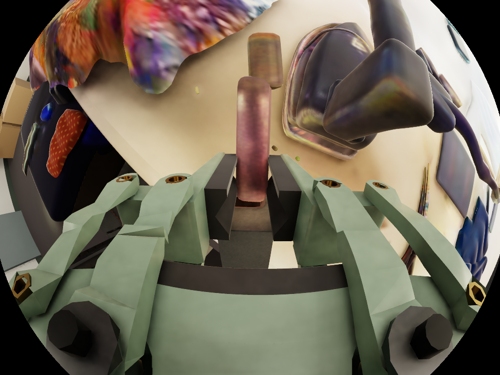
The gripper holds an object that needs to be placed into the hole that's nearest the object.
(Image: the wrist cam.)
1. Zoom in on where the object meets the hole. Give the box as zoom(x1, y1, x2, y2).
zoom(140, 50, 360, 270)
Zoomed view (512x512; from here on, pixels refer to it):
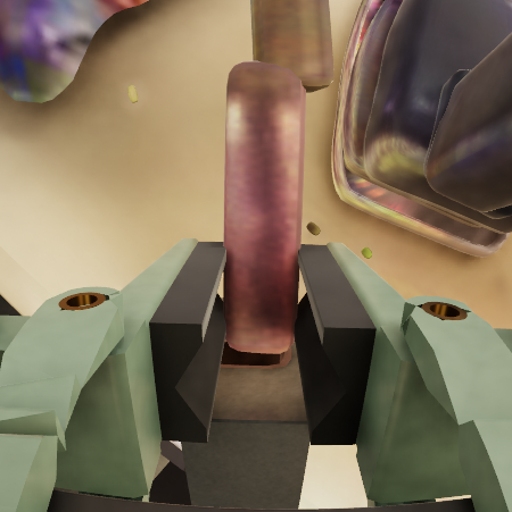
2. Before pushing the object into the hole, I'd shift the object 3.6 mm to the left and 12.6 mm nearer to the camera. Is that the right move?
No. That move goes the wrong way. Swing the object's rear end 14 degrees nearer to the camera, pivoting on its leading end. Shift the object 3.6 mm to the left and 12.6 mm further from the camera. Then push it straight in.
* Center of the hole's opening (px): (248, 353)
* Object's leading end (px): (261, 351)
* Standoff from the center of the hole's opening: 10.2 mm
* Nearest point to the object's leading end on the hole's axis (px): (248, 324)
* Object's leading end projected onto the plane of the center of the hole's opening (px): (260, 380)
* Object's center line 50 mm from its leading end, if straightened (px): (267, 153)
